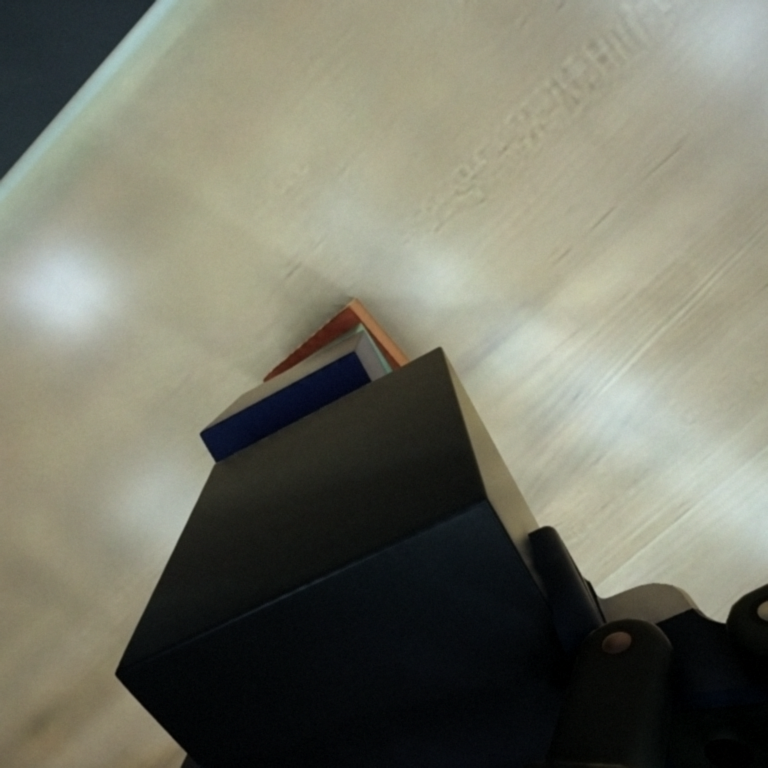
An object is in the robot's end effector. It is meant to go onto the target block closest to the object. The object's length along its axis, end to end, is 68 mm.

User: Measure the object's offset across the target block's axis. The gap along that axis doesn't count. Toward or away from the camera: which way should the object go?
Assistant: Toward the camera
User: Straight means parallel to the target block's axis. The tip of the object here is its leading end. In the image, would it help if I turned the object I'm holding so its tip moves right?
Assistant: Yes
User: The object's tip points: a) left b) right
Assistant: a
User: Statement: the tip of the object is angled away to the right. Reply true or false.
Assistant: false
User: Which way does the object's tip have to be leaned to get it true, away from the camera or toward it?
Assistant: Away
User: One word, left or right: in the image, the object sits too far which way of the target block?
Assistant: right
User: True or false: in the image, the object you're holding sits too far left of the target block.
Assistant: False
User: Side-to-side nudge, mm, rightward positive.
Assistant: -19.8 mm
